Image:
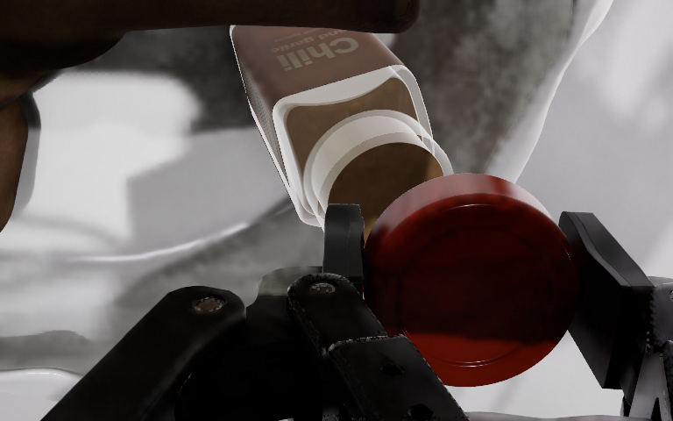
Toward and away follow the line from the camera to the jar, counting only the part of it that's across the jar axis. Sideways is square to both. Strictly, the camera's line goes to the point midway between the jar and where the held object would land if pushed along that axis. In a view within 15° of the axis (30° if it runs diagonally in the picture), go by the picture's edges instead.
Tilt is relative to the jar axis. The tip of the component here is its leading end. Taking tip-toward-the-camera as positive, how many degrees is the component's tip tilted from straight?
-19 degrees
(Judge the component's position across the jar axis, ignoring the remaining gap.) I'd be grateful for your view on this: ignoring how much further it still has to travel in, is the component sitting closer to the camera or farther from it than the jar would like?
closer
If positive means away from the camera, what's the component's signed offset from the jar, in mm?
-1.1 mm
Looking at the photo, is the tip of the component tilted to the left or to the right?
To the right.
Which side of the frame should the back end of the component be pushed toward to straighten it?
Right
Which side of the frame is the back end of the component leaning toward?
Left
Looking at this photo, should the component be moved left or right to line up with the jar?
It should be moved left.
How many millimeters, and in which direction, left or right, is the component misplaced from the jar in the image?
4.9 mm, right
